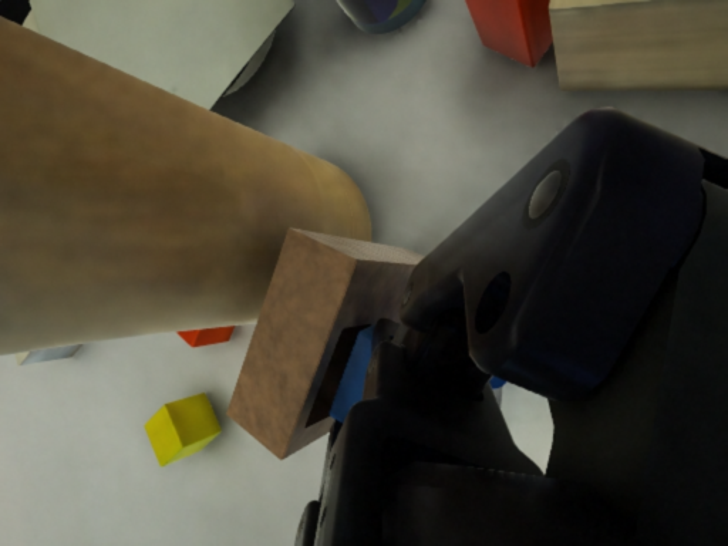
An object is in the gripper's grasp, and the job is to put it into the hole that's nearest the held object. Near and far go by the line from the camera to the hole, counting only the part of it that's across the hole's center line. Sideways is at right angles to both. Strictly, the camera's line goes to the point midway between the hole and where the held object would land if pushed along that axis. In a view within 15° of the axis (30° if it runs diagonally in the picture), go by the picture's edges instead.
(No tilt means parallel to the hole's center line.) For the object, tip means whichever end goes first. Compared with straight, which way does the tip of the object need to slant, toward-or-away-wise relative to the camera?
Away from the camera
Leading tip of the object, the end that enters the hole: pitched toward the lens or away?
Toward the lens
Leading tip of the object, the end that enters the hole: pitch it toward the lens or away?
Away
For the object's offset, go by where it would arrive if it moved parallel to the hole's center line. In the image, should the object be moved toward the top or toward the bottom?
Bottom
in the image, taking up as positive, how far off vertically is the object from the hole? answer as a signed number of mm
+5 mm
